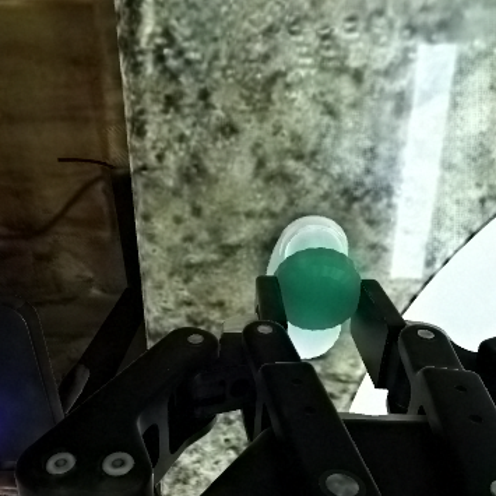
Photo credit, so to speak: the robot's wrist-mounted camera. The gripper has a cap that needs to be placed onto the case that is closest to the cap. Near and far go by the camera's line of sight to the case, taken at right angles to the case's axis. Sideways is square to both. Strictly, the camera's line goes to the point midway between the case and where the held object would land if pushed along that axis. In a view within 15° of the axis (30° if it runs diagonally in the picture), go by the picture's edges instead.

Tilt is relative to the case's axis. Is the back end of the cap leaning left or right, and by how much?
Left, 6°

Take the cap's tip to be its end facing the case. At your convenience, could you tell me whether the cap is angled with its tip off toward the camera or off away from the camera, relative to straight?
Toward

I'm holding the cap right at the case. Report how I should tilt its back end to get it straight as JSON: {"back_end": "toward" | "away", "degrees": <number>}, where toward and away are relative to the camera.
{"back_end": "toward", "degrees": 12}

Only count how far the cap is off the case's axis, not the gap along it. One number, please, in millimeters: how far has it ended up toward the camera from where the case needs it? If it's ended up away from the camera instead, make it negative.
-1.5 mm

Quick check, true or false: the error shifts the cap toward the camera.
False

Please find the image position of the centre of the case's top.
(314, 256)

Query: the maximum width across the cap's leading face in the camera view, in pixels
90 px

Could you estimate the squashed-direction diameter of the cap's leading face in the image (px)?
71 px

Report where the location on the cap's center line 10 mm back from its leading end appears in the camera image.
(317, 301)

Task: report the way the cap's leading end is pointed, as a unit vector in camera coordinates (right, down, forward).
[0.08, -0.60, 0.79]

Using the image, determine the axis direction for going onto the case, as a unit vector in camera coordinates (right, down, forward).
[0.07, -0.40, 0.92]

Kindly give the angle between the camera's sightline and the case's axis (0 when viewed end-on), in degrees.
20 degrees

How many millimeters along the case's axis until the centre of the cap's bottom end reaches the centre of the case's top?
24.0 mm

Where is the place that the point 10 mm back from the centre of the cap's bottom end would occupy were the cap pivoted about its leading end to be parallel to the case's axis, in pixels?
(318, 295)

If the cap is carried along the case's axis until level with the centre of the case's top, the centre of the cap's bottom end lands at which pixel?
(308, 262)

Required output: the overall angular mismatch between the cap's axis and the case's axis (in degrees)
14 degrees
